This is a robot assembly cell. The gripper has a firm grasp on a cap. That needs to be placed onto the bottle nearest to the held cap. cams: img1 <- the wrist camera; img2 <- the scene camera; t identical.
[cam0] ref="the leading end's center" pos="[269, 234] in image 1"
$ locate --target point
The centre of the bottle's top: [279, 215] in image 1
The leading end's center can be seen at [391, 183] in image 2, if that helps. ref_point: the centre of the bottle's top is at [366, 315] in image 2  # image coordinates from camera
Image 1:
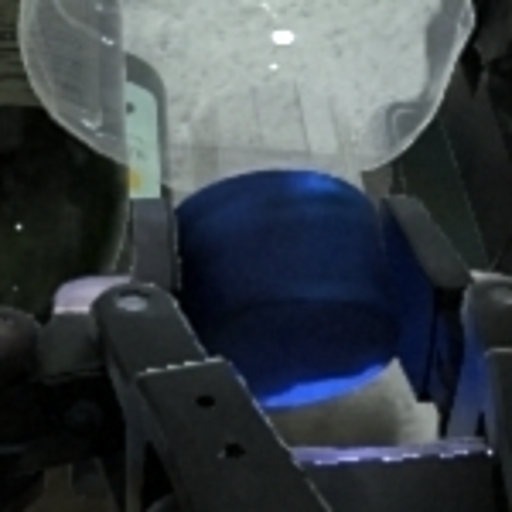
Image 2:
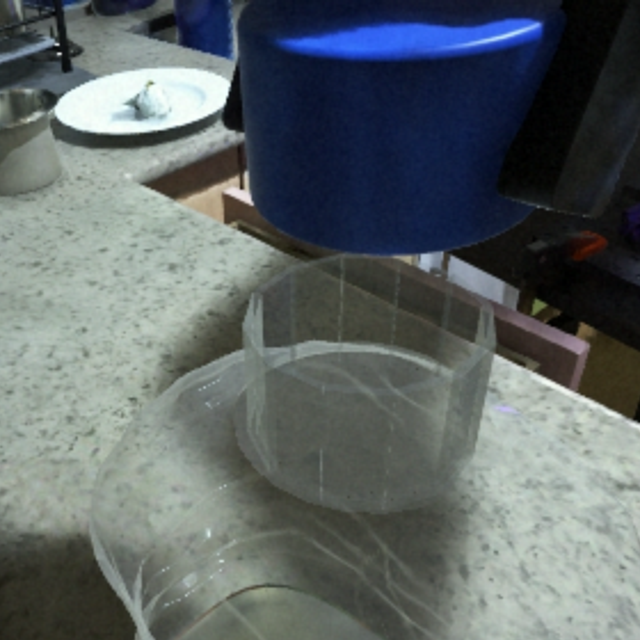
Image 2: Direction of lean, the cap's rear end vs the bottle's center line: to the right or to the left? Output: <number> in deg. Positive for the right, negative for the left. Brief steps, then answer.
Leading end at [391, 183]
20 mm back along its center line: [397, 45]
If it were straight, that would be at [402, 43]
The difference has a component of 4.7 px to the left
At about 7.88 px/mm, that's 4.7 / 7.88 = 0.6 mm
Its rear end leans asin(0.6 / 20) = 2° that way, so its leading end points to the right
Answer: -2
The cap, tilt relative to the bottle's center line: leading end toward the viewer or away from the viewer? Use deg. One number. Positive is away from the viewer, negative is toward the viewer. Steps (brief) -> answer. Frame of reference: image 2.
Leading end at [391, 183]
20 mm back along its center line: [397, 45]
If it were straight, that would be at [402, 43]
The difference has a component of 1.6 px toward the viewer
At about 2.32 px/mm, that's 1.6 / 2.32 = 0.7 mm
Its rear end leans asin(0.7 / 20) = 2° that way, so its leading end points away from the viewer
Answer: 2
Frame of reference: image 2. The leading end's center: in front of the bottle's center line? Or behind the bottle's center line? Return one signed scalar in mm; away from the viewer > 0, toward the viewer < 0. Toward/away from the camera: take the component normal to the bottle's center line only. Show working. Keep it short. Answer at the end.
Image 2: leading end at [391, 183], bottle at [366, 315]
Image 1: leading end at [269, 234], bottle at [279, 215]
Let g be the gap along the axis, d the offset away from image 2's camera, and s the offset to the right in image 2
s ≈ 2.2 mm
In image 2 it looks 19.7 mm out along the axis: 0.82 g + 0.57 d - 0.01 s = 19.7
In image 1 it looks 3.4 mm out along the axis: 0.79 g - 0.57 d - 0.21 s = 3.4
Solving: g = 14.6 mm, d = 13.5 mm
Answer: 13.5
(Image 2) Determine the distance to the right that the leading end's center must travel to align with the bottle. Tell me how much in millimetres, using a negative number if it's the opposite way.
-2.2
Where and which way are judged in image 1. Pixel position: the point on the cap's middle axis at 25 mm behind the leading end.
[283, 353]
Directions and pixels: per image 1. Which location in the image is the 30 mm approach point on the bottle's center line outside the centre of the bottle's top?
[298, 338]
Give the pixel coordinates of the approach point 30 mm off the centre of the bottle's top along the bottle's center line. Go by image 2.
[379, 116]
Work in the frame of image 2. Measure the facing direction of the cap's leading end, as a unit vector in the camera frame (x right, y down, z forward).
[0.14, 0.76, 0.64]
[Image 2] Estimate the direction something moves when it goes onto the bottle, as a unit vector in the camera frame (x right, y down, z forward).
[0.10, 0.78, 0.62]
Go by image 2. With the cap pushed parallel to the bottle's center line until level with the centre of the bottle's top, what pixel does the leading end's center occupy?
[384, 267]
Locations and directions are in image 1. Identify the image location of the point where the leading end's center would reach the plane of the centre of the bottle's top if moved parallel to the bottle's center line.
[260, 176]
